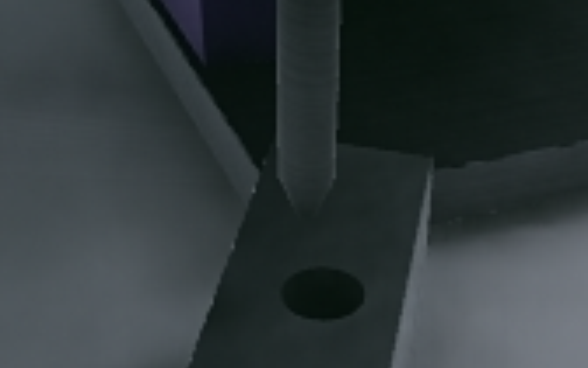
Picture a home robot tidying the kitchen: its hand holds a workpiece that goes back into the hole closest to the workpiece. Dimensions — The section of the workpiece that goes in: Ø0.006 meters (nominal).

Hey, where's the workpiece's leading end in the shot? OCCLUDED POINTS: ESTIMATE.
(306,216)
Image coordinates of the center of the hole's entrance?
(323,293)
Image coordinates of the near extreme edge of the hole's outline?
(323,320)
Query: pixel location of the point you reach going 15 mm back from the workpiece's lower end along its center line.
(307,108)
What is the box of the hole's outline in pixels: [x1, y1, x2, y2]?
[281, 267, 364, 320]
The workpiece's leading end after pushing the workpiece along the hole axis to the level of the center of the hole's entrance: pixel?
(306,266)
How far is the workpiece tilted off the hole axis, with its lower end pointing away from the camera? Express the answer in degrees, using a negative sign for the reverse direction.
1
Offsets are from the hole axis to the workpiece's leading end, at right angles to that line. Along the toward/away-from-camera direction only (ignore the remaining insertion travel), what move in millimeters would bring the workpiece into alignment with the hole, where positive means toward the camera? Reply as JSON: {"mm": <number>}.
{"mm": 4.8}
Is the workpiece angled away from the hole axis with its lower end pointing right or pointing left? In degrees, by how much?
1° left
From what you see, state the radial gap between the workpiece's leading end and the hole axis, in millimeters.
5.2
